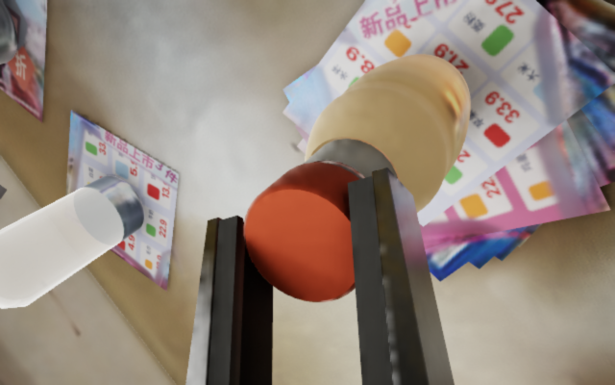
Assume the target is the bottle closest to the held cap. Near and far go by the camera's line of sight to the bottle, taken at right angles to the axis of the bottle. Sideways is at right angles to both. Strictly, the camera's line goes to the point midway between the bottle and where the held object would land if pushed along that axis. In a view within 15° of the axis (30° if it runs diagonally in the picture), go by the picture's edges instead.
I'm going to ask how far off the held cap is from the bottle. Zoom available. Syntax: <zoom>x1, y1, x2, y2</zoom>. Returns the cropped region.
<zoom>220, 100, 400, 280</zoom>
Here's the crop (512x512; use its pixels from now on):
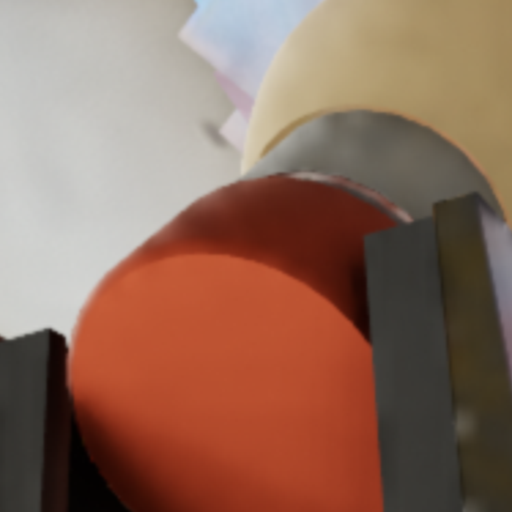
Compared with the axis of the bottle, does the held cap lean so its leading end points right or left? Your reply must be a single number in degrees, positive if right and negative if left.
-1
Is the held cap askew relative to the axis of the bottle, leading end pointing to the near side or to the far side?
far side
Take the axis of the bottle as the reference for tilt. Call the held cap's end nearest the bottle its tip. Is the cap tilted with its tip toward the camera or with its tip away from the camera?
It's tilted 6° with its tip away from the camera.
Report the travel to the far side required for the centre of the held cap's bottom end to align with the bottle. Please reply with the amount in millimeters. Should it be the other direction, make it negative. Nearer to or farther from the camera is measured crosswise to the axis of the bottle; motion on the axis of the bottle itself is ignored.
-2.2
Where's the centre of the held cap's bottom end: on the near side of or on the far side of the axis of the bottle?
far side
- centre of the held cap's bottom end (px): (294,339)
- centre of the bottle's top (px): (323,302)
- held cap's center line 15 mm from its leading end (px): (247,397)
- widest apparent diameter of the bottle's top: 301 px
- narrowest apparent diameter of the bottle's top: 239 px
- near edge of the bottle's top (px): (407,202)
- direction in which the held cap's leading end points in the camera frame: [0.36, -0.37, 0.86]
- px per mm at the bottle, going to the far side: 6.7
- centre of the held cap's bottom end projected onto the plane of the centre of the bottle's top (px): (315,314)
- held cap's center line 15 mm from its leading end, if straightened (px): (238,406)
